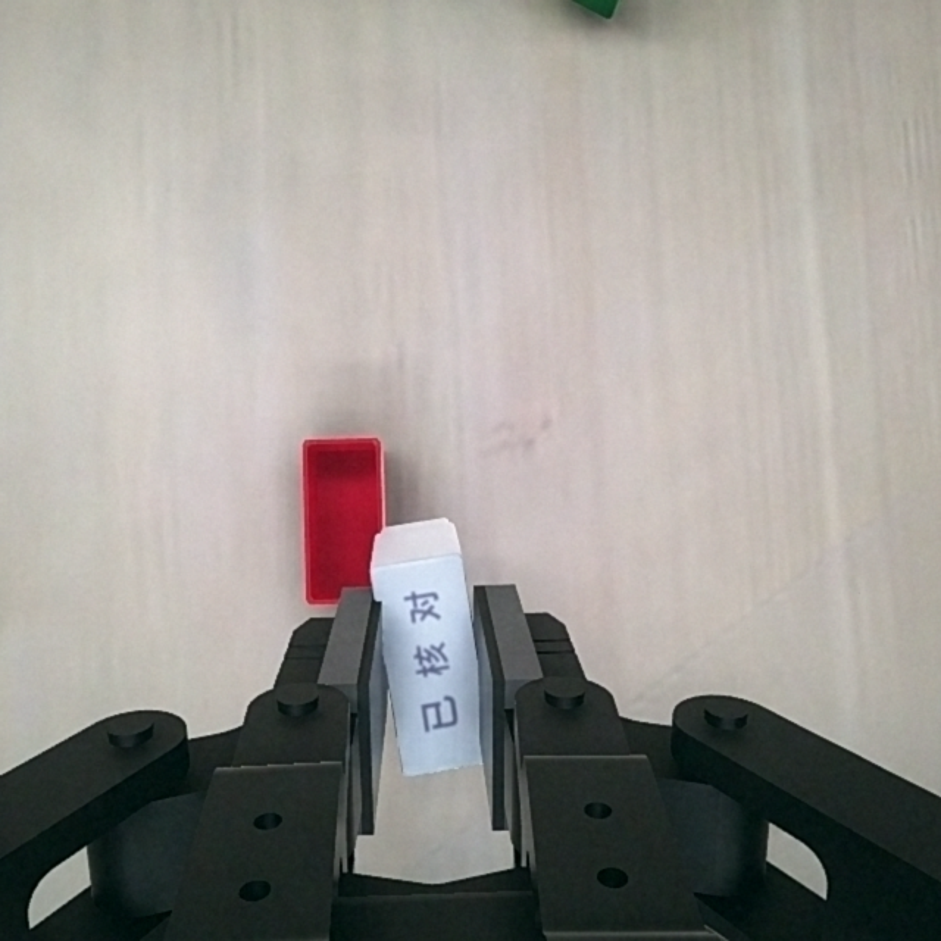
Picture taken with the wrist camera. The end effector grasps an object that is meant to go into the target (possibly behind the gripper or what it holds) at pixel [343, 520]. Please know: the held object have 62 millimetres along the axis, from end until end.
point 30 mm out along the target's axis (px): (332, 520)
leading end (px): (426, 599)
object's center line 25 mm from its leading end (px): (428, 621)

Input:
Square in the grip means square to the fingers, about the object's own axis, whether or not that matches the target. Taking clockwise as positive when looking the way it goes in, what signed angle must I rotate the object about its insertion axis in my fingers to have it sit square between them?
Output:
8°

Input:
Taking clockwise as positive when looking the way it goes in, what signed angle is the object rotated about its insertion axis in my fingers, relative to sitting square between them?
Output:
-8°

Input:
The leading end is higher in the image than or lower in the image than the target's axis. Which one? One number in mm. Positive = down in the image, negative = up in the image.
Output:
17.3

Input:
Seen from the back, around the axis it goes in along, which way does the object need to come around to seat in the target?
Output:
Clockwise

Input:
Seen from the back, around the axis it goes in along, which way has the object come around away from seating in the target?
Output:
Counterclockwise

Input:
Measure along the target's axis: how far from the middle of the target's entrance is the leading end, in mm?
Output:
Hard to tell from nearly end-on: about 0 to 9 mm. A side view would help.
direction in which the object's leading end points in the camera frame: [-0.06, -0.03, 1.00]

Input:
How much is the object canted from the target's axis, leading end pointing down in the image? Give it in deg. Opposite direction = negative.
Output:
-5

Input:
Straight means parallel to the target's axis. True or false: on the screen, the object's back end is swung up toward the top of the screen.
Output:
False
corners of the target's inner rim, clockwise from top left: (306, 443), (376, 441), (380, 598), (310, 600)

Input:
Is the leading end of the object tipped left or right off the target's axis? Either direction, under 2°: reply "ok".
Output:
ok
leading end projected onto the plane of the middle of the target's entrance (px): (426, 598)
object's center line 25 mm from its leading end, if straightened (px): (428, 609)
